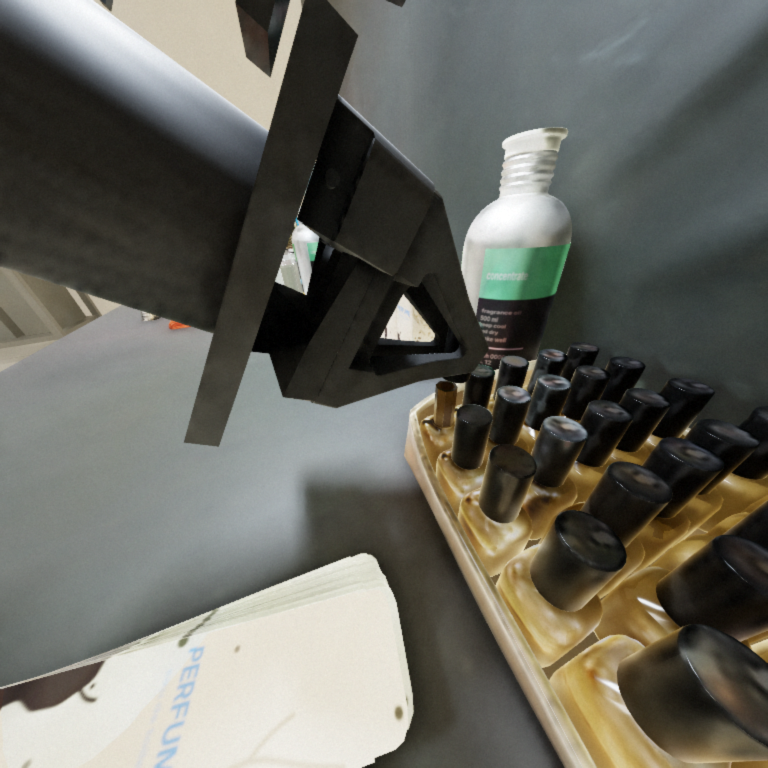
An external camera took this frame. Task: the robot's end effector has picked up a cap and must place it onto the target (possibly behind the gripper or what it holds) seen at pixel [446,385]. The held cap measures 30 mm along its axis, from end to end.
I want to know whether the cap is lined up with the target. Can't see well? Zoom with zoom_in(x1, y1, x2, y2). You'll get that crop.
zoom_in(390, 320, 490, 420)
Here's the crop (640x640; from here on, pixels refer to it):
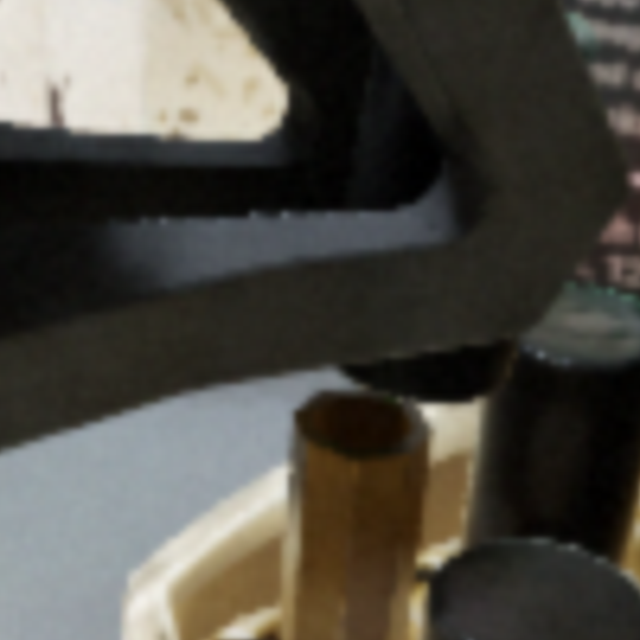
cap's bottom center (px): (412, 360)
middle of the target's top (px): (361, 421)
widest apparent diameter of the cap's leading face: 194 px
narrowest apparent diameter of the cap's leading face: 88 px
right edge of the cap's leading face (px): (509, 377)
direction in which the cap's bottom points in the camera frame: [-0.05, 0.85, 0.53]
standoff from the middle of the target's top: 6.6 mm
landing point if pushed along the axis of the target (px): (404, 427)
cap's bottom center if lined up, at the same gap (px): (367, 356)

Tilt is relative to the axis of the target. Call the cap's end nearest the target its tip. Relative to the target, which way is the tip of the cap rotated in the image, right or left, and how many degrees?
Left, 5 degrees

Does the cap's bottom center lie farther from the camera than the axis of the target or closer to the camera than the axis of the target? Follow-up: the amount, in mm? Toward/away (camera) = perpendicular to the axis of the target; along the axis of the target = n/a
0.2 mm closer

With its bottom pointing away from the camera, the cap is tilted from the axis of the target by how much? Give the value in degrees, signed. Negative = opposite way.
-2
